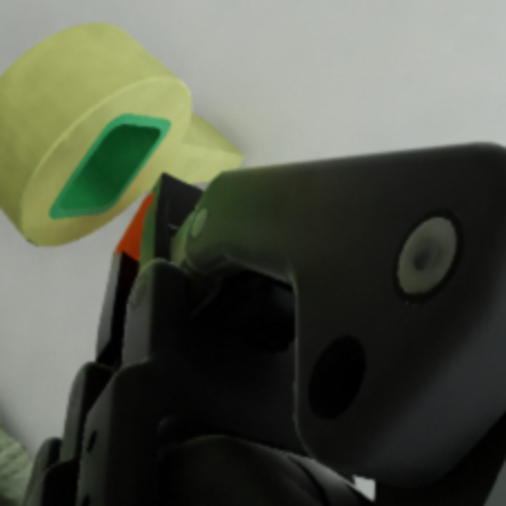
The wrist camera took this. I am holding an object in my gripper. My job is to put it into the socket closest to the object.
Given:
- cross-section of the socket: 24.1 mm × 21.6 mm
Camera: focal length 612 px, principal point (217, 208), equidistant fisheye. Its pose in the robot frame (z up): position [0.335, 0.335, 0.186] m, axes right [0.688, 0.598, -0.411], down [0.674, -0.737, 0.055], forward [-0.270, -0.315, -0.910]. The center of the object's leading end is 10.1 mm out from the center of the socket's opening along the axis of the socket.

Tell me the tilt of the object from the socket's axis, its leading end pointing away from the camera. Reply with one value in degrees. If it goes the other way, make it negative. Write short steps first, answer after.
Leading end at (140, 214)
10 mm back along its center line: (176, 239)
If it were straight, that would be at (169, 244)
The difference has a component of 2.4 px away from the camera
At about 1.27 px/mm, that's 2.4 / 1.27 = 1.9 mm
Its back end leans asin(1.9 / 10) = 11° that way, so its leading end points toward the camera
Answer: -11
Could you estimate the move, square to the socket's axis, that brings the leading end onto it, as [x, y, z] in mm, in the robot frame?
[0.0, 4.9, 5.0]
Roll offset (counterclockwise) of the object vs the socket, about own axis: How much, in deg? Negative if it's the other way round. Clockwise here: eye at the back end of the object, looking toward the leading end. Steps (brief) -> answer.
Across its leading end, its midline runs from (123, 242) to (158, 183)
Matched to the socket, that would run from (121, 244) to (160, 181)
So it's rolled about 8° counterclockwise
Answer: 8
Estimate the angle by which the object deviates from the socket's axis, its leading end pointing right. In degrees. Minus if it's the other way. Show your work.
Leading end at (140, 214)
10 mm back along its center line: (176, 239)
If it were straight, that would be at (169, 244)
The difference has a component of 8.1 px right
At about 4.48 px/mm, that's 8.1 / 4.48 = 1.8 mm
Its back end leans asin(1.8 / 10) = 10° that way, so its leading end points left
Answer: -10
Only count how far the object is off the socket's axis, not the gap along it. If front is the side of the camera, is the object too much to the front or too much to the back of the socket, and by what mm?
Too much to the back, 6.6 mm.
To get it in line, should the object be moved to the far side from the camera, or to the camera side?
To the camera side, 6.6 mm.
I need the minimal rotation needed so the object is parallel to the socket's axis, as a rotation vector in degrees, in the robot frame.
[0, -15, -5]
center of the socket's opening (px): (111, 168)
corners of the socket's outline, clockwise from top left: (113, 122), (166, 128), (110, 205), (53, 211)
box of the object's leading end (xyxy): [108, 173, 170, 255]
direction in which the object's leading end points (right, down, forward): [-0.82, -0.57, 0.06]
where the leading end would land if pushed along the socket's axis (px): (112, 184)
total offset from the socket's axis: 7.0 mm
